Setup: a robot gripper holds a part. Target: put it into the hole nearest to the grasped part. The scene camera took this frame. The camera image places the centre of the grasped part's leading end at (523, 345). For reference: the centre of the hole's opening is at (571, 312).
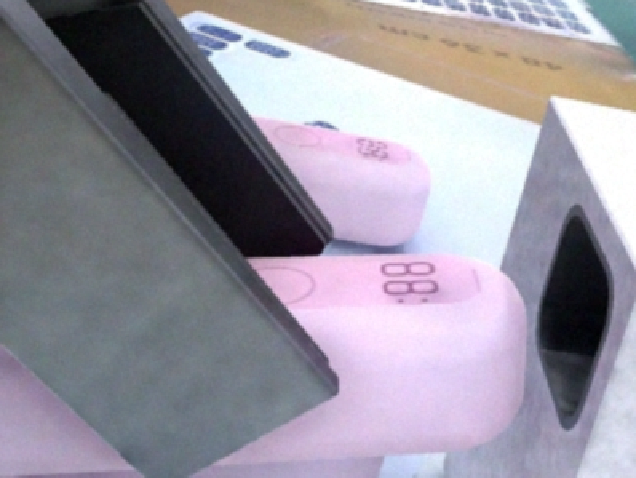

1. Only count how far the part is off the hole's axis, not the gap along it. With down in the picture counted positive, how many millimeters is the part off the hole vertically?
6 mm
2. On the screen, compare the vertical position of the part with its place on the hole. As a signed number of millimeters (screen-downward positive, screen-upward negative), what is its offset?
+6 mm
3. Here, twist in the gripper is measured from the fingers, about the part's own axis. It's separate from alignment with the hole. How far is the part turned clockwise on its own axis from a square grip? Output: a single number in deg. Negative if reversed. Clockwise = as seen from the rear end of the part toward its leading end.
-7
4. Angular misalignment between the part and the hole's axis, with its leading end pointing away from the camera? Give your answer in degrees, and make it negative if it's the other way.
-6
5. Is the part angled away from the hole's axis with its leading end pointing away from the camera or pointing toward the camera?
Toward
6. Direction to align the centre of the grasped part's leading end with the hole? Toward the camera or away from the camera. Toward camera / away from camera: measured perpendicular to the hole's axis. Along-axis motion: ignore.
Toward
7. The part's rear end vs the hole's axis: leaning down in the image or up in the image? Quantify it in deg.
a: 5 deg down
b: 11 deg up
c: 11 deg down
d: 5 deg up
c
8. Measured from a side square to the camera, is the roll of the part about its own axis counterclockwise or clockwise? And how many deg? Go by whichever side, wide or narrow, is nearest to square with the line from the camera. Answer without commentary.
Clockwise, 30 deg
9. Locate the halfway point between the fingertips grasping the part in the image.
(252, 345)
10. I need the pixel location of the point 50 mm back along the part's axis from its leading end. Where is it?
(204, 358)
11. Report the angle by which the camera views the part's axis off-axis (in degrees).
81 deg
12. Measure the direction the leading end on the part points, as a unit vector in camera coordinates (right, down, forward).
[0.99, -0.01, 0.16]
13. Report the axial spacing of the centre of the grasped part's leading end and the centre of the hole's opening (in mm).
6 mm
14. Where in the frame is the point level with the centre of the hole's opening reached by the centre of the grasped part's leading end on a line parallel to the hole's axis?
(557, 350)
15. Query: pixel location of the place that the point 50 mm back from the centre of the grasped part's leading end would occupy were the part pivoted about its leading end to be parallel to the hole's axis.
(208, 298)
